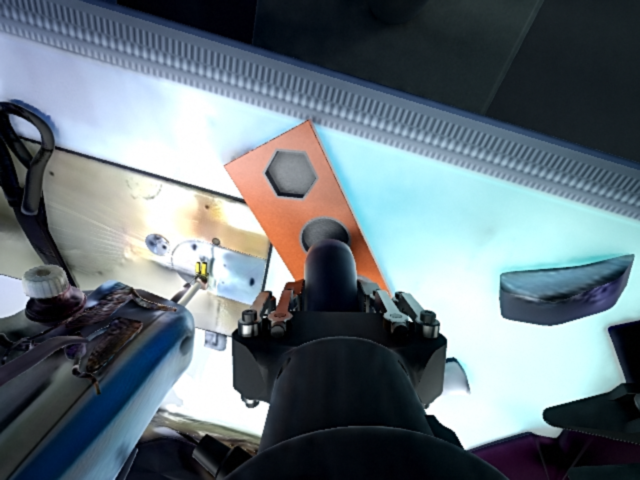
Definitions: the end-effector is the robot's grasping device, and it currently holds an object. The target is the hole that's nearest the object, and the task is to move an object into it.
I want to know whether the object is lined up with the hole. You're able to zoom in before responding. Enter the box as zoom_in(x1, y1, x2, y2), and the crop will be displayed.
zoom_in(250, 190, 390, 330)
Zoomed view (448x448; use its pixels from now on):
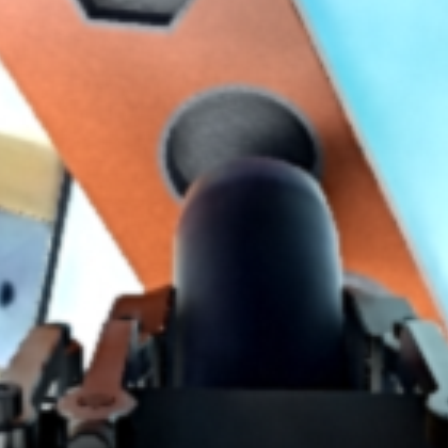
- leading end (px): (254, 210)
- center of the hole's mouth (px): (240, 161)
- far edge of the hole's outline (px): (228, 224)
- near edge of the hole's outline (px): (252, 92)
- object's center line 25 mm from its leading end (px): (256, 274)
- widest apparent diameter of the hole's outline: 152 px
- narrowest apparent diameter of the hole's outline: 133 px
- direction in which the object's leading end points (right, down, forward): [0.00, -0.61, 0.79]
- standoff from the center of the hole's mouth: 11.3 mm
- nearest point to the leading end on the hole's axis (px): (236, 180)
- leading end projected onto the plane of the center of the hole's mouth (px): (257, 190)
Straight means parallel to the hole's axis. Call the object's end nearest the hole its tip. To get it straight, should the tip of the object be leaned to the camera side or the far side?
Lean it 9° to the far side.
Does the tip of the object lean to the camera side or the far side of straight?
It leans to the camera side, by 9°.
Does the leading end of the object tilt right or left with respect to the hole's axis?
left
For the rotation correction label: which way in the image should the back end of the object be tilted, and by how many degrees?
Left, 8°
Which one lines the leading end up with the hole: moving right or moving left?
left
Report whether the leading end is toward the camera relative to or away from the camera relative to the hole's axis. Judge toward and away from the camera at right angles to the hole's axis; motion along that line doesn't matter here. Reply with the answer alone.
away
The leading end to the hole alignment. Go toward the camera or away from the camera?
toward
